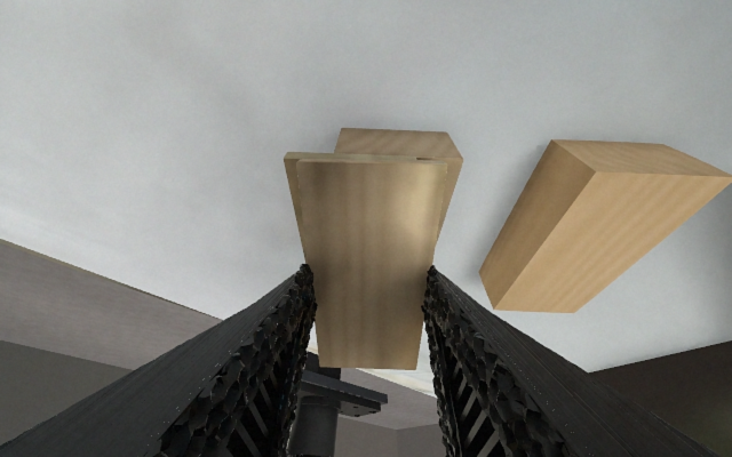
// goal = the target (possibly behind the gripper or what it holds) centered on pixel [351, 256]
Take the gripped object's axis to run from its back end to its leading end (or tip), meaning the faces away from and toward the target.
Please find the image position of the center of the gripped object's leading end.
(369, 279)

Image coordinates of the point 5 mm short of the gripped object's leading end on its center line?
(369, 287)

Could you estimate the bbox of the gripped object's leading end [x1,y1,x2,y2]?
[300, 158, 443, 359]

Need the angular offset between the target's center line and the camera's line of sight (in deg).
49

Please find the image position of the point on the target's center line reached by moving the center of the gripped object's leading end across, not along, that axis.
(349, 284)

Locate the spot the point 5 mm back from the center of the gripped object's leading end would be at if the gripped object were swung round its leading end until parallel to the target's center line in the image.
(369, 289)

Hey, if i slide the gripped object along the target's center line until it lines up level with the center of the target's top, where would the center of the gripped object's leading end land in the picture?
(370, 251)

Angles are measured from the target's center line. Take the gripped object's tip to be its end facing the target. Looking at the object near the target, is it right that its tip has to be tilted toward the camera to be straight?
Yes

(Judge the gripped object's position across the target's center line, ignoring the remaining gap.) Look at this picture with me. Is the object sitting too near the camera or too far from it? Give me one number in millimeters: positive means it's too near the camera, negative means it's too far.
+4.2 mm

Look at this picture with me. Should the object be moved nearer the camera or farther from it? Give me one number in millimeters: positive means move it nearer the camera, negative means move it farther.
-4.2 mm

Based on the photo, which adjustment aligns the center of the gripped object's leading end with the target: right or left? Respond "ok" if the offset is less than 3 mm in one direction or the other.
Left

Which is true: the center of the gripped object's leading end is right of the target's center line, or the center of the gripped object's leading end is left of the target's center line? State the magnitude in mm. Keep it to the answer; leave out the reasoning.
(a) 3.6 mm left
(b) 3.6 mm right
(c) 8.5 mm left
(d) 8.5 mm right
d

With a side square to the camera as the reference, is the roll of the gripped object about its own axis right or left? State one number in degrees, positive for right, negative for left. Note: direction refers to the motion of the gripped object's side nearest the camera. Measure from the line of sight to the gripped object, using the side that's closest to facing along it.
-1

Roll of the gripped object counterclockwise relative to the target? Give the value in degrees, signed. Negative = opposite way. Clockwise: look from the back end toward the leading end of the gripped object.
2

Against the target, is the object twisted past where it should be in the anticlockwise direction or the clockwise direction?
anticlockwise
